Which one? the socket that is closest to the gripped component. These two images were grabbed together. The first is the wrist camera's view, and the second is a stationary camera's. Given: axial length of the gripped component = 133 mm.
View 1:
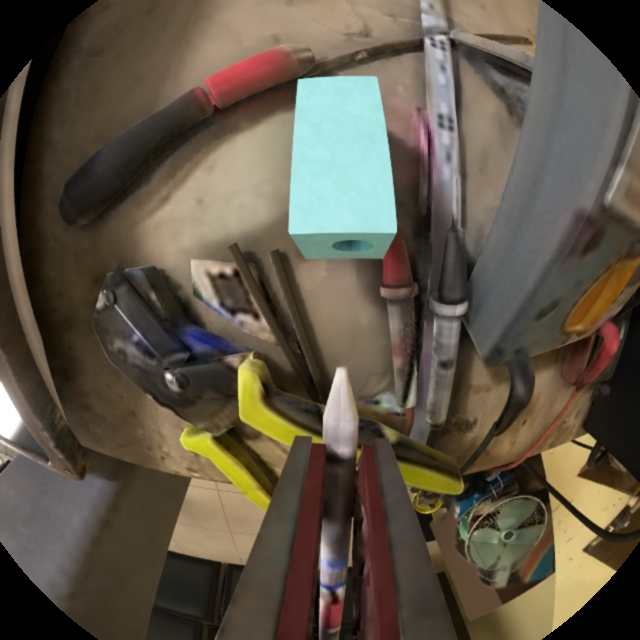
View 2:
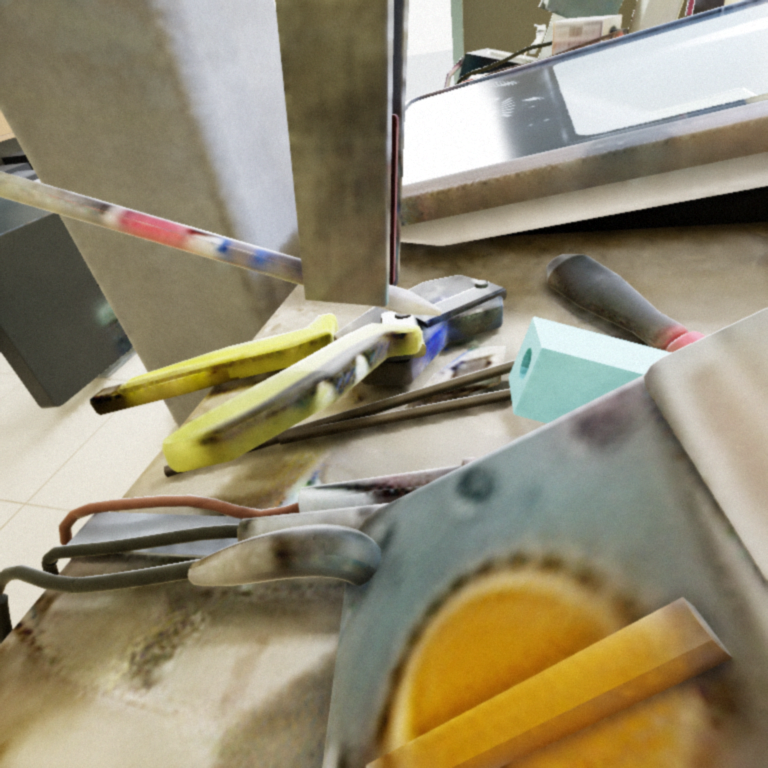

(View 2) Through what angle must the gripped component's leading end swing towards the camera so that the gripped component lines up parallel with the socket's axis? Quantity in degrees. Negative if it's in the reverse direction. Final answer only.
+0.4
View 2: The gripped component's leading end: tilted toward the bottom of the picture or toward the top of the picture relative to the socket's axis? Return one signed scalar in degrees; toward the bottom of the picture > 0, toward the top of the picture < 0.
+1.5
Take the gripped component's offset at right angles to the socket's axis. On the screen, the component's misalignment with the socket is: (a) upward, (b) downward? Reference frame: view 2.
(a) upward
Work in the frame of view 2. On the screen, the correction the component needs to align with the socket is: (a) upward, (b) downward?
(b) downward
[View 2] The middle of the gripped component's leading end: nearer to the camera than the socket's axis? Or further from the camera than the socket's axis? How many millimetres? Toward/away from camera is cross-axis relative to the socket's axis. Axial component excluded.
nearer, 0.7 mm
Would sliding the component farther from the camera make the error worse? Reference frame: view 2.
No
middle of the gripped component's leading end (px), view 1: (341,366)
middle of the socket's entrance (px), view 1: (352,246)
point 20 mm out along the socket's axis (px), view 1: (352,332)
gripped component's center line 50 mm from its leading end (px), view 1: (334,551)
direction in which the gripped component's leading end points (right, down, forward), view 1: [0.01, -1.00, 0.05]
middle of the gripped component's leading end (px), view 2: (441,313)
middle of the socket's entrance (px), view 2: (525,363)
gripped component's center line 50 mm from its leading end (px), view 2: (271,263)
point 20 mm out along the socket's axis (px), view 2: (457,345)
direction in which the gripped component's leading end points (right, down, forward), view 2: [0.96, 0.28, -0.02]
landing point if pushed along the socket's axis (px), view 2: (534,337)
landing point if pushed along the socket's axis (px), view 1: (341,235)
